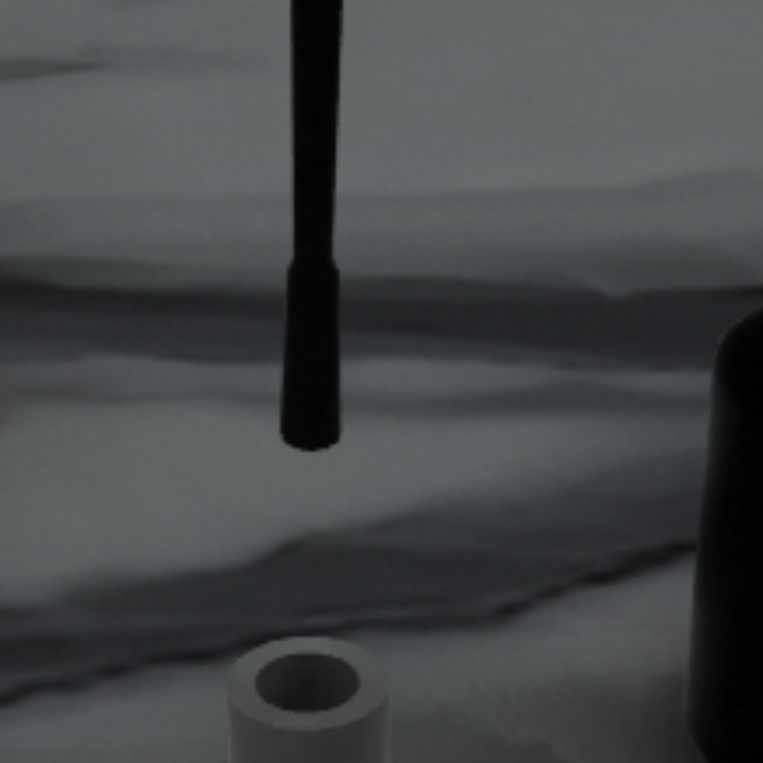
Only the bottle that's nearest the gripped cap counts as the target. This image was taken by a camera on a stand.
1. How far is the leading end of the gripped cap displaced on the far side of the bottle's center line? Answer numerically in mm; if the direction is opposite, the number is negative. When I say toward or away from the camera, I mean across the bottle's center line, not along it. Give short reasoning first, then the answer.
Lower end at (310, 433), bottle at (307, 682)
Gap along the axis ≈ 18.0 mm
Pushed straight in, it lands at (315, 665)
Its miss has a component of 16.4 px away from the camera
Scale that way ≈ 8.3 px/mm
Offset = 16.4 / 8.3 = 2.0 mm
Final answer: 2.0
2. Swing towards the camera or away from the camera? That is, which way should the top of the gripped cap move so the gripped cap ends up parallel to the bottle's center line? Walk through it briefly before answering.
If it were straight, the gripped cap would be seen about 61° from end-on
It's seen about 54° from end-on
Its top leans 61 - 54 = 7° towards the camera, so its lower end points away from the camera
Final answer: Away
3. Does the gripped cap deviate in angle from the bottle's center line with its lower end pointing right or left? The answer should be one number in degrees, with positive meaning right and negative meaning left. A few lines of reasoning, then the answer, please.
Lower end at (310, 433)
20 mm back along its center line: (314, 152)
If it were straight, that would be at (304, 134)
The difference has a component of 9.7 px right
At about 16.95 px/mm, that's 9.7 / 16.95 = 0.6 mm
Its top leans asin(0.6 / 20) = 2° that way, so its lower end points left
Final answer: -2
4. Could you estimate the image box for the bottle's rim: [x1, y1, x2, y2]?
[254, 652, 360, 712]
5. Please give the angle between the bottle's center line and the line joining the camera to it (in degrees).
55
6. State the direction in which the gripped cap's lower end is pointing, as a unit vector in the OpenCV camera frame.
[-0.02, 0.71, 0.71]
